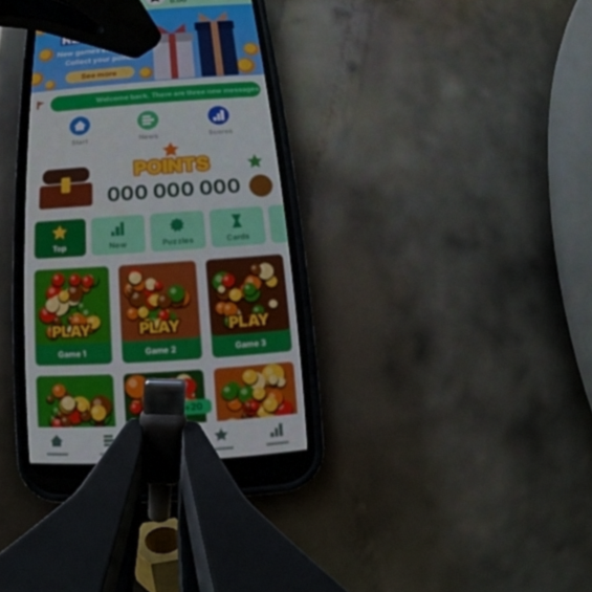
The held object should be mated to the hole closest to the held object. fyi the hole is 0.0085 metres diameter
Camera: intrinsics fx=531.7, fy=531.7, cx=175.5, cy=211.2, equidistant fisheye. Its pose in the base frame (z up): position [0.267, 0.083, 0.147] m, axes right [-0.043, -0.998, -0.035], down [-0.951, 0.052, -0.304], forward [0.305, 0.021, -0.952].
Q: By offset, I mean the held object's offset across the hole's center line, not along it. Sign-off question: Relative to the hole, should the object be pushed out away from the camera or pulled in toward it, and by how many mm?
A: In toward the camera, 2.8 mm

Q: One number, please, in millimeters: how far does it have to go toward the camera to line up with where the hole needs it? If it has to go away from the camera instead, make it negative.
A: +2.8 mm

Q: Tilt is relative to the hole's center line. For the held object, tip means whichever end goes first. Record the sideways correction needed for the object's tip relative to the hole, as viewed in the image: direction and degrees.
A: Right, 7°

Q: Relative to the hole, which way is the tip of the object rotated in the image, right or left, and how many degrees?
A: Left, 7 degrees

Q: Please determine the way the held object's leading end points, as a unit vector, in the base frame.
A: [-0.85, 0.10, -0.52]

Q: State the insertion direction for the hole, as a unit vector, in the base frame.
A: [-0.85, -0.02, -0.52]

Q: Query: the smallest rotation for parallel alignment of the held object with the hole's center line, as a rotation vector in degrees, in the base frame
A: [-4, 0, 6]
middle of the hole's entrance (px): [163, 540]
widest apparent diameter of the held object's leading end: 22 px
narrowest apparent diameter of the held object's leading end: 15 px
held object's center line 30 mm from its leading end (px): [163, 410]
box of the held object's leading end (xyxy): [148, 507, 169, 522]
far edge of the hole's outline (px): [161, 527]
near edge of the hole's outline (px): [165, 553]
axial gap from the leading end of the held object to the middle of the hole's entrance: 0.58 cm
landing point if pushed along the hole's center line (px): [161, 531]
